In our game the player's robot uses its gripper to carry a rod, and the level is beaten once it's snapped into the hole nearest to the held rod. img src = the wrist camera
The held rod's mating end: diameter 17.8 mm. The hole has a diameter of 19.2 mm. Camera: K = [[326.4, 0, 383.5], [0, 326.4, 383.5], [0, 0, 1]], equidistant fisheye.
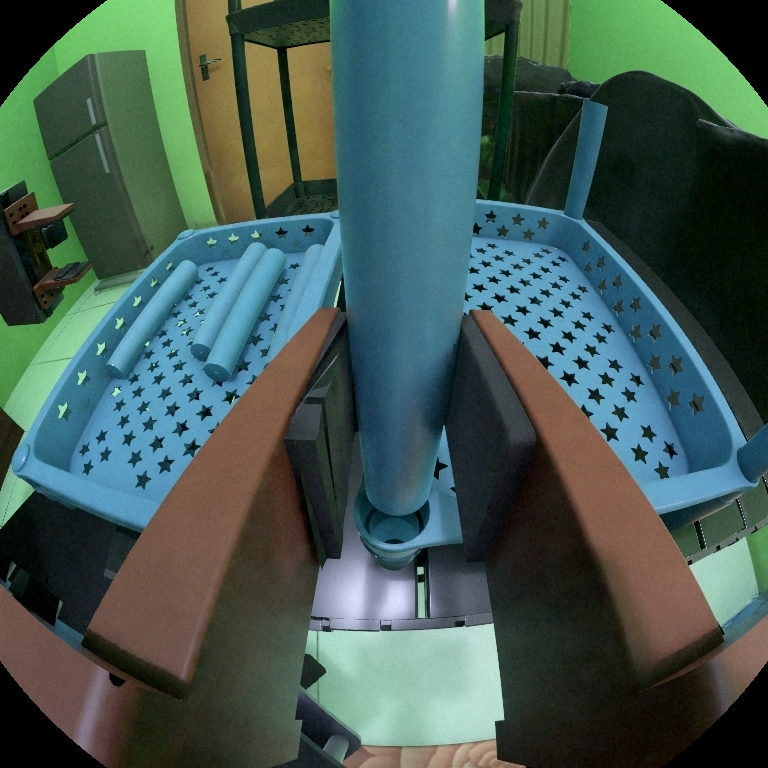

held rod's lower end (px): (397, 490)
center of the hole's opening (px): (394, 510)
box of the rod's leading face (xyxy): [365, 465, 429, 517]
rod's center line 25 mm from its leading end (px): (400, 428)
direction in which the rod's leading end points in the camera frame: [0.01, 0.78, 0.62]
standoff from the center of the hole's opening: 3 mm
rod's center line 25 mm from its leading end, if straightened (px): (399, 446)

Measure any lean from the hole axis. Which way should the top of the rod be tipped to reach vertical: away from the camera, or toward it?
toward

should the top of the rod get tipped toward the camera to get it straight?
yes

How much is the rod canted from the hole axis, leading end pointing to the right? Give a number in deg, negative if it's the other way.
-1

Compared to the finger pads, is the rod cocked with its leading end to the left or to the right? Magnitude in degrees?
0 deg

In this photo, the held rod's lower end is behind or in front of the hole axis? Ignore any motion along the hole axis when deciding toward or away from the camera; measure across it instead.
behind

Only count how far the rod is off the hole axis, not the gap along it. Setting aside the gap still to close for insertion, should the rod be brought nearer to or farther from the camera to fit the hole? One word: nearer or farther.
nearer
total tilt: 11 deg
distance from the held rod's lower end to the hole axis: 5 mm
